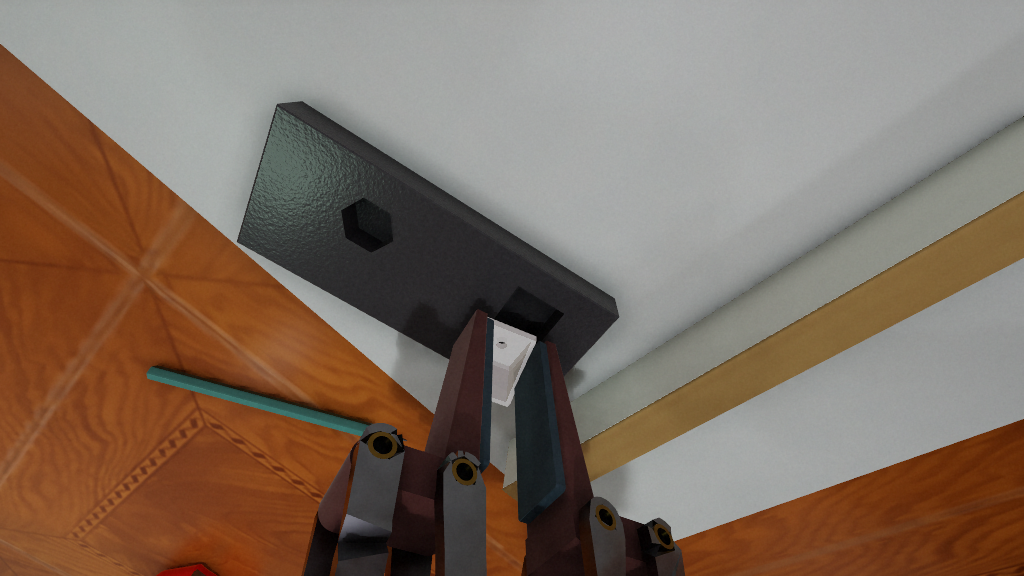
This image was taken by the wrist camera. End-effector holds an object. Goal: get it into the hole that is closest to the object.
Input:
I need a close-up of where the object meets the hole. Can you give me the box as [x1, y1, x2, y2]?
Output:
[420, 240, 630, 450]
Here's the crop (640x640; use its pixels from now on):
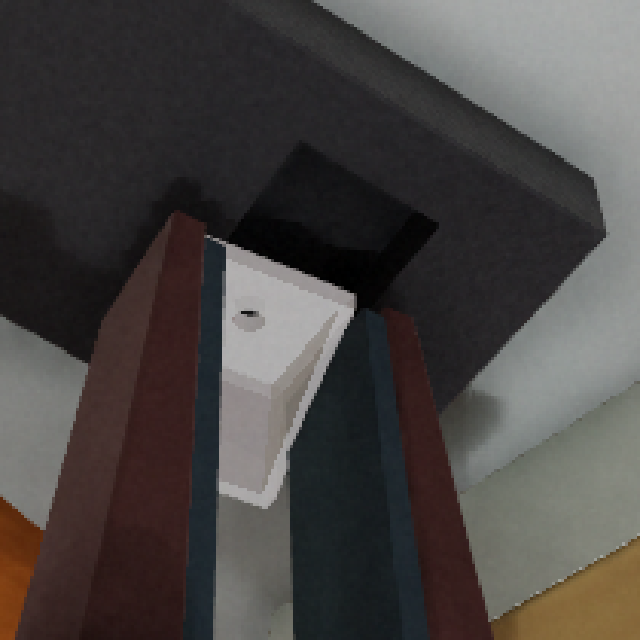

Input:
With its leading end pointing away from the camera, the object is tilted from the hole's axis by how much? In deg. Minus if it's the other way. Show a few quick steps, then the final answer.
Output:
Leading end at (243, 314)
10 mm back along its center line: (236, 375)
If it were straight, that would be at (233, 360)
The difference has a component of 14.8 px away from the camera
At about 6.38 px/mm, that's 14.8 / 6.38 = 2.3 mm
Its tail end leans asin(2.3 / 10) = 13° that way, so its leading end points towards the camera
Answer: -13

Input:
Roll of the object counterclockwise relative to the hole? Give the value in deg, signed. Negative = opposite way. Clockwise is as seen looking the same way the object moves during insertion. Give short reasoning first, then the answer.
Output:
Across its leading end, its midline runs from (171, 285) to (314, 341)
Matched to the hole, that would run from (173, 283) to (312, 344)
So it's rolled about 4° counterclockwise
Answer: 4

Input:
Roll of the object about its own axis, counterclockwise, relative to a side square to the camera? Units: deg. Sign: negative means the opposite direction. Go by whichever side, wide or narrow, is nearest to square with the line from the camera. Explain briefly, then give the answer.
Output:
Across its leading end, its midline runs from (171, 285) to (314, 341)
Square to the camera, that would run from (164, 304) to (323, 323)
So it's rolled about 22° clockwise
Answer: -22

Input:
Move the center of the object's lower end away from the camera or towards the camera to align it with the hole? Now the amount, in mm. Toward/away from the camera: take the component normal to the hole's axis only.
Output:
towards, 8.5 mm

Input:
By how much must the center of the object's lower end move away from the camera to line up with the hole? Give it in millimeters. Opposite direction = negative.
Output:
-8.5

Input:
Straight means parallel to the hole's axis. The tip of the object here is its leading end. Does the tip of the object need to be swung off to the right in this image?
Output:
Yes.

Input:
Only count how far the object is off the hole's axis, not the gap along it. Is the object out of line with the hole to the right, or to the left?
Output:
left
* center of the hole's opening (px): (322, 244)
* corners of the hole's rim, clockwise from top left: (299, 139), (439, 225), (344, 339), (210, 262)
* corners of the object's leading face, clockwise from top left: (206, 234), (355, 294), (277, 384), (138, 333)
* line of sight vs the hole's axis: 32°
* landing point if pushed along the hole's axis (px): (250, 283)
